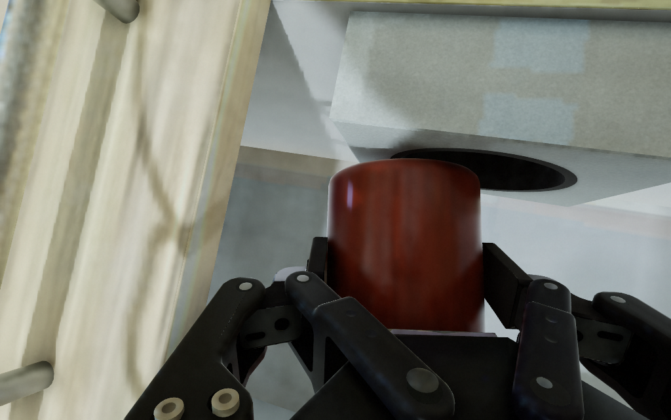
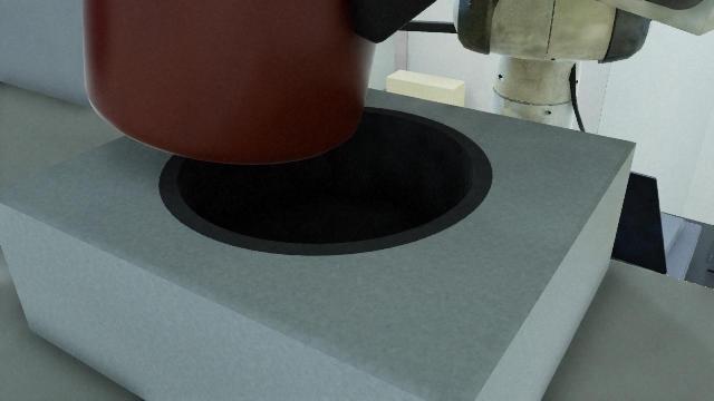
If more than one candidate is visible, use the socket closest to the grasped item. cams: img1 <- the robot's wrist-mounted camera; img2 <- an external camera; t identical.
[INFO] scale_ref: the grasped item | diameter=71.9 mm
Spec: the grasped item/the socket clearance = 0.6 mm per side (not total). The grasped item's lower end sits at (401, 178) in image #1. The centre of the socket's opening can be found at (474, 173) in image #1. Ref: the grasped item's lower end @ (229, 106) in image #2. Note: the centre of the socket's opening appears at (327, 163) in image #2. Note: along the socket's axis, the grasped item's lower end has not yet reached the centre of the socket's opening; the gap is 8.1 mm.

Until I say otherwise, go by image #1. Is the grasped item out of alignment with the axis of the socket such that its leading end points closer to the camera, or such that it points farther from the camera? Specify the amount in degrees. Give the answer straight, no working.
Farther, 4°

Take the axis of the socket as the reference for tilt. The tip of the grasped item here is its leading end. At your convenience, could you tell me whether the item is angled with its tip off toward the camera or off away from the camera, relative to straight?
Away
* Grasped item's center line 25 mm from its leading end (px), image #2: (237, 15)
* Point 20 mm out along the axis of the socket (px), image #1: (467, 214)

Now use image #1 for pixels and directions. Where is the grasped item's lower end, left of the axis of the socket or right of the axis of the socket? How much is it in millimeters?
Left, 33 mm

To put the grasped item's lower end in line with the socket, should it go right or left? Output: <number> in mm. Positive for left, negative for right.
-33
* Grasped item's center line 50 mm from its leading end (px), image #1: (400, 281)
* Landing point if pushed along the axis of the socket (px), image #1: (404, 162)
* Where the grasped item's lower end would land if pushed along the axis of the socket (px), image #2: (232, 133)
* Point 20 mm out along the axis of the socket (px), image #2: (324, 87)

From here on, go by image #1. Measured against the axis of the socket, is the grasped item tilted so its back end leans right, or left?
Right

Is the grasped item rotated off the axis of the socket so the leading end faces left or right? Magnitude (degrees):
Left, 10°
